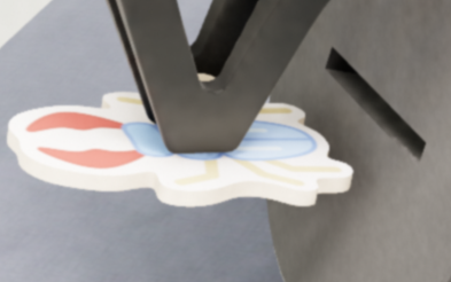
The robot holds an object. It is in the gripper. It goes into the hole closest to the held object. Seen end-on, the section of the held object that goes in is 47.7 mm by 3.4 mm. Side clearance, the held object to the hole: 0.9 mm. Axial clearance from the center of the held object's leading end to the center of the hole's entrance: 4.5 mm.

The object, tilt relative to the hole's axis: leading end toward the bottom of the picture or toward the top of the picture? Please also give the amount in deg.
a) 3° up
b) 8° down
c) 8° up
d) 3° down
c
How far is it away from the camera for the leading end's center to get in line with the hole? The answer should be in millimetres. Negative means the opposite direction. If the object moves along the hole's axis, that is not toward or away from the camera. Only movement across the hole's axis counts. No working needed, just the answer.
-9.5
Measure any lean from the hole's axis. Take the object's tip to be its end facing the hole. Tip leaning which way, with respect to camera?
Toward the camera.
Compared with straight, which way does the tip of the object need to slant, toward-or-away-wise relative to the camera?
Away from the camera
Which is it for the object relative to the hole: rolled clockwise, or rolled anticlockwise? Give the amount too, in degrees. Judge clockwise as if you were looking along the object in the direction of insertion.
1° clockwise
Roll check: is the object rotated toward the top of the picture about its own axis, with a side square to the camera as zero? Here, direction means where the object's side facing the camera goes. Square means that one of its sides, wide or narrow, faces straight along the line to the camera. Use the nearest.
No
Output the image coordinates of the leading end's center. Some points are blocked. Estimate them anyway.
(325, 146)
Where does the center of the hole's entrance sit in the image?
(373, 104)
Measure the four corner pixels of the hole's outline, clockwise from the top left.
(332, 46), (426, 142), (417, 166), (324, 68)
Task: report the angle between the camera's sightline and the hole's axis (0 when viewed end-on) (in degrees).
62
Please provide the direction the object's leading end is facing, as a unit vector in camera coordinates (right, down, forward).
[0.91, -0.02, 0.41]
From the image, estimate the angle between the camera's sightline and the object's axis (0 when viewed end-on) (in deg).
67
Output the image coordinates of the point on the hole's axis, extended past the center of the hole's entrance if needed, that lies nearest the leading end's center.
(353, 101)
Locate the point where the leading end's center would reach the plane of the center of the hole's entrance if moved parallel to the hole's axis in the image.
(344, 149)
